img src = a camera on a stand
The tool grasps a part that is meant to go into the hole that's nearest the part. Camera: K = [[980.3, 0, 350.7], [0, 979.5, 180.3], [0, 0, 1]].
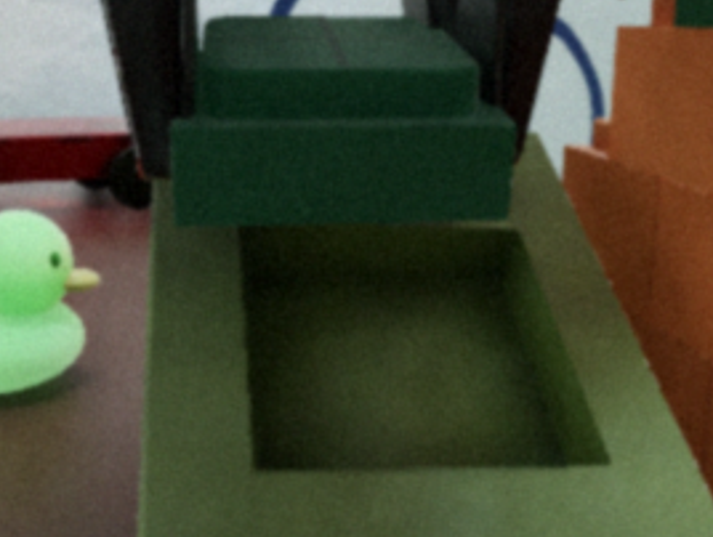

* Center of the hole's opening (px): (407, 331)
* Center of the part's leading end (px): (328, 167)
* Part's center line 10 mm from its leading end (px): (330, 77)
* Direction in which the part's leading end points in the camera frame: [-0.03, 0.94, 0.34]
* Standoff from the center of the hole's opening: 11.7 mm
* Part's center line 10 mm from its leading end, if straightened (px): (342, 89)
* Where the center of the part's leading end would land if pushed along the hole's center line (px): (314, 249)
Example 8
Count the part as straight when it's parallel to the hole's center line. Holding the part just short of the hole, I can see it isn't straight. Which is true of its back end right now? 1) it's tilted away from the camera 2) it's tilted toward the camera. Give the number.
1
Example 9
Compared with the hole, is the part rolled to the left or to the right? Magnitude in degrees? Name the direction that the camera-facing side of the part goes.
Left, 2 deg
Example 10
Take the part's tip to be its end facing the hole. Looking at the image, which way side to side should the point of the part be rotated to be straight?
Left
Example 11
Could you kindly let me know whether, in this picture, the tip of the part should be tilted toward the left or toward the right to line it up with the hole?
The tip should be tilted toward the left.
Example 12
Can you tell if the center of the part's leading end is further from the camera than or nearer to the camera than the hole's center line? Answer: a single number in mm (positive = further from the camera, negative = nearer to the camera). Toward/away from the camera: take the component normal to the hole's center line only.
9.5
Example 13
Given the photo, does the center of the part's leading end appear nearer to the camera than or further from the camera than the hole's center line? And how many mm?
Further, 9.5 mm
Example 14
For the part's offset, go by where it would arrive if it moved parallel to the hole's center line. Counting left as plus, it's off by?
12.0 mm
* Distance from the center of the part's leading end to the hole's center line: 15.3 mm
